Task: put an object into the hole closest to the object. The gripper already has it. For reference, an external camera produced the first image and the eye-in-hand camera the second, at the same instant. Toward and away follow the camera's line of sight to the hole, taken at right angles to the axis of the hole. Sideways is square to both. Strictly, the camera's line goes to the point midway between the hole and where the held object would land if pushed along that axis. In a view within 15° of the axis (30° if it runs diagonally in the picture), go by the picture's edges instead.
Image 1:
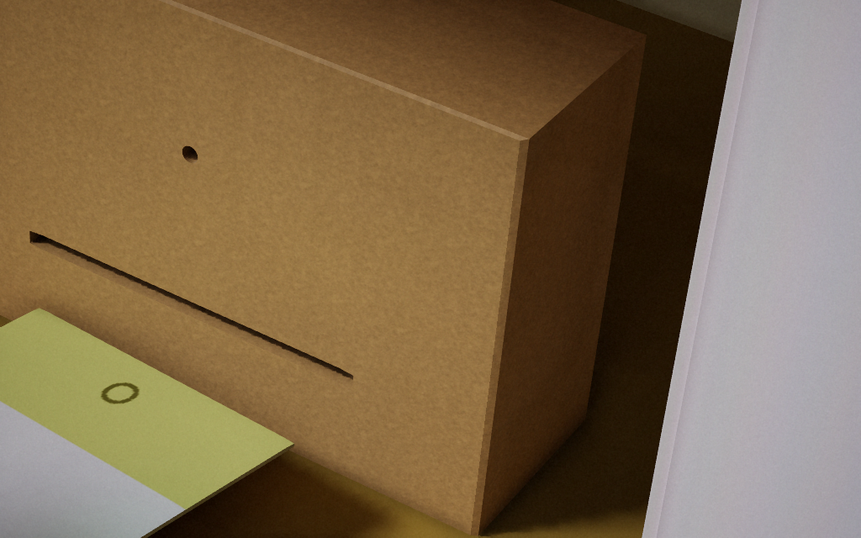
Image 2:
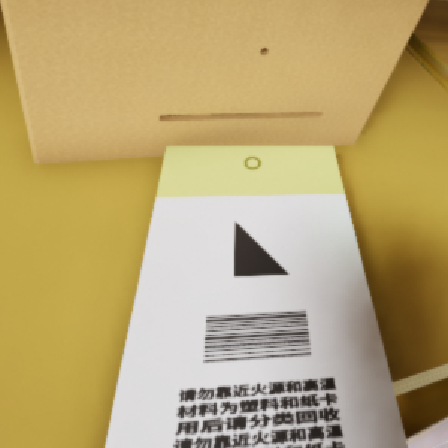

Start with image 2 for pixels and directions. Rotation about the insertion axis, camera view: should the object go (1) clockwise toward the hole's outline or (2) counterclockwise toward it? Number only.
1
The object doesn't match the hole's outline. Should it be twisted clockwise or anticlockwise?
clockwise
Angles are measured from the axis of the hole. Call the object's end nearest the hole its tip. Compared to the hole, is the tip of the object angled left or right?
Right.
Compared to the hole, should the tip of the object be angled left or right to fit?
Left.
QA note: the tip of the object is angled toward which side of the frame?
Right
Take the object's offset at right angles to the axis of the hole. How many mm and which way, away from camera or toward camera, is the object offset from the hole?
8.9 mm away from the camera.
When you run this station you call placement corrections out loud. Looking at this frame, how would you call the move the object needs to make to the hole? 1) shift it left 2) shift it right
2
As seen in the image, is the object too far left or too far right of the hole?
Too far left
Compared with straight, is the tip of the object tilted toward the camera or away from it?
The tip is tilted 3° away from the camera.
